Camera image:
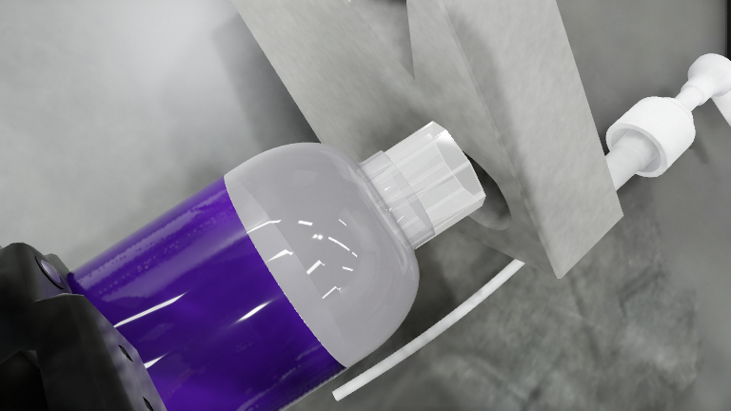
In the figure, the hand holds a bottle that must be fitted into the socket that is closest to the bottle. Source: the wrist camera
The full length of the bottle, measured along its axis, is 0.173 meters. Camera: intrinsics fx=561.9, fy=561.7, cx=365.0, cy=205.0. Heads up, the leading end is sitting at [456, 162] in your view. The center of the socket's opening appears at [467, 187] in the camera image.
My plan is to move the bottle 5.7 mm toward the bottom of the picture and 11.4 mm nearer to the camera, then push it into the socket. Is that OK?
No. That move goes the wrong way. Tilt the bottle's tail end 8° toward the bottom of the picture and 11° nearer to the camera, pivoting on its leading end. Shift the bottle 5.7 mm toward the bottom of the picture and 11.4 mm further from the camera. Then push it straight in.
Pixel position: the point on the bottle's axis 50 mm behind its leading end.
[256, 291]
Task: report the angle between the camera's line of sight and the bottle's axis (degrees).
78°
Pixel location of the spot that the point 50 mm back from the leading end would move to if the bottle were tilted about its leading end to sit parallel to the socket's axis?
[272, 322]
